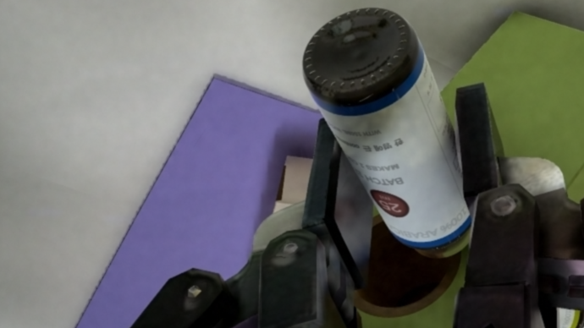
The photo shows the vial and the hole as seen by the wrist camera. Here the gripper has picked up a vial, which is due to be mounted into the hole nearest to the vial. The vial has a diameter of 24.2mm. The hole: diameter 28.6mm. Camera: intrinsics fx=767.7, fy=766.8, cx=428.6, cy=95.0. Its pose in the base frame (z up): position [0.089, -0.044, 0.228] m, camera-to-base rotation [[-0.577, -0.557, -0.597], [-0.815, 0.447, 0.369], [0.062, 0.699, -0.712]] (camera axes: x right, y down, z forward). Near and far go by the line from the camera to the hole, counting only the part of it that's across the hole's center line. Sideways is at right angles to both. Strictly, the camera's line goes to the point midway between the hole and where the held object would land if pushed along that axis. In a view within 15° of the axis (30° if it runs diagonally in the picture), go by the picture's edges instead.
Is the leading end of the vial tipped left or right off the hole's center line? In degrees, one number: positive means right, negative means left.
2
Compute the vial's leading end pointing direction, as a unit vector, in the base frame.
[-0.93, 0.35, -0.07]
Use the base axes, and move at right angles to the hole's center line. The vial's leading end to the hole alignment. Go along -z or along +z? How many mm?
+z, 2 mm
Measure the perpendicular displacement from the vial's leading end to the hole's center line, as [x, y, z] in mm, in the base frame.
[5.1, 13.0, 1.6]
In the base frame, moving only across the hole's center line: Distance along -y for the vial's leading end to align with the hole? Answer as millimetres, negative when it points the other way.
-13
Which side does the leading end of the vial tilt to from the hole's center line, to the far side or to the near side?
Far side
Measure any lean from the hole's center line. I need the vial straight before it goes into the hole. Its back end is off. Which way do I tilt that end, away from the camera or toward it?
Away from the camera.
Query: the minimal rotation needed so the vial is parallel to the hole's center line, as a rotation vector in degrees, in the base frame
[2, 4, -1]
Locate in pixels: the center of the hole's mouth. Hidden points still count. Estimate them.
[399, 259]
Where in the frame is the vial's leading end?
[441, 226]
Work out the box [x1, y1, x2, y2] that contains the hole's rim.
[348, 215, 450, 307]
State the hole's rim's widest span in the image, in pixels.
107 px
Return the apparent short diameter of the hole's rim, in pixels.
86 px
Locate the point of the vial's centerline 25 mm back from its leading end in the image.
[416, 174]
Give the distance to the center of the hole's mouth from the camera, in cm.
21.2 cm
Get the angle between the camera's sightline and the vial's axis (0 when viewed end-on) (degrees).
33°
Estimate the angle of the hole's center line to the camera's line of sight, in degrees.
36°
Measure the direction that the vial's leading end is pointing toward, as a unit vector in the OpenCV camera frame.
[0.25, 0.63, 0.74]
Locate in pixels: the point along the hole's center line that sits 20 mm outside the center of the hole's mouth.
[377, 216]
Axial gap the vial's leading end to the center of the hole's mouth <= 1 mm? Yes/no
No
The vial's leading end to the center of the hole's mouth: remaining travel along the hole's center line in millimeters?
9 mm
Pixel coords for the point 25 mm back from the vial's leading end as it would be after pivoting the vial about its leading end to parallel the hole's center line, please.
[417, 167]
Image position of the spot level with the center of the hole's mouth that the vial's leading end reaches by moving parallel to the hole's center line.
[448, 244]
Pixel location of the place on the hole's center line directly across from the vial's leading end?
[390, 241]
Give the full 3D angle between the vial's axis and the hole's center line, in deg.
4°
